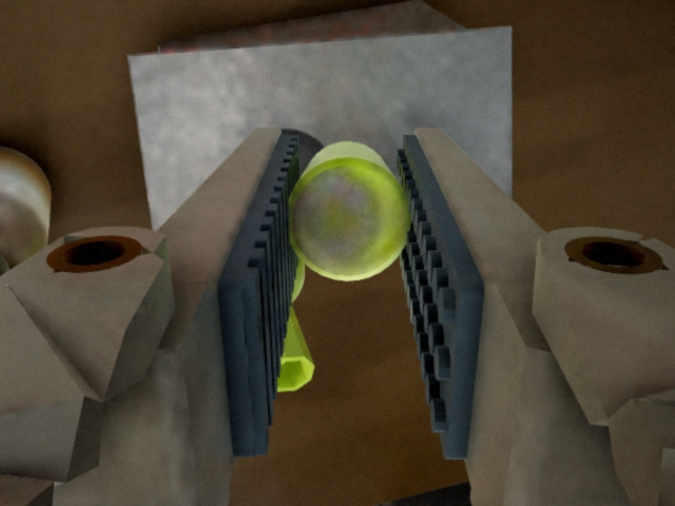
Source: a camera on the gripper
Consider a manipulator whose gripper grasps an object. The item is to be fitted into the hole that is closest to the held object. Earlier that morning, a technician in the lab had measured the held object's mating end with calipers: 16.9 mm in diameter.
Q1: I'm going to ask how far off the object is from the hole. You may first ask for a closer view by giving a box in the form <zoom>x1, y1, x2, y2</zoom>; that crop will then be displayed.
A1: <zoom>120, 0, 520, 400</zoom>
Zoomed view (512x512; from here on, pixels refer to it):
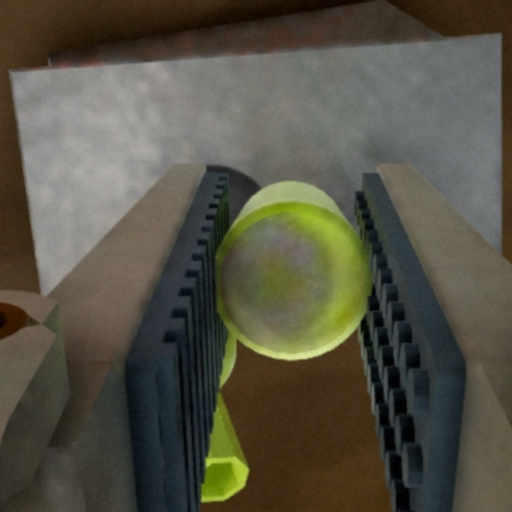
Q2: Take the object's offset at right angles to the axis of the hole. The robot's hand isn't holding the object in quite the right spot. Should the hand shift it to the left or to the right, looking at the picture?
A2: It should shift it to the left.
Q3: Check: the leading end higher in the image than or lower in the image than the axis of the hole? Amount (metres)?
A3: 0.0003 m higher
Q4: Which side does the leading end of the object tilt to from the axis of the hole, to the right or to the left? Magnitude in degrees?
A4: 0°
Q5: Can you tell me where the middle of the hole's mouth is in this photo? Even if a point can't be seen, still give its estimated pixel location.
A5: (213, 229)
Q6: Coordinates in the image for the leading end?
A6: (290, 236)
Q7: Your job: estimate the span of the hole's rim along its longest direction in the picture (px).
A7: 128
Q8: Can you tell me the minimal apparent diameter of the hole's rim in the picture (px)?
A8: 125
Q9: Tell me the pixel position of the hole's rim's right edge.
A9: (276, 229)
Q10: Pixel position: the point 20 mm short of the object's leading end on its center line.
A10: (291, 258)
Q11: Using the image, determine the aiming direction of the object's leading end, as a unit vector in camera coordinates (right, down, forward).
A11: [0.01, -0.25, 0.97]
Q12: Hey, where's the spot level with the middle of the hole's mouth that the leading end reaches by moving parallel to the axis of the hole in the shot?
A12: (289, 227)
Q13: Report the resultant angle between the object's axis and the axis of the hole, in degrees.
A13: 1
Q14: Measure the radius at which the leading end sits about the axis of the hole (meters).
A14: 0.0128
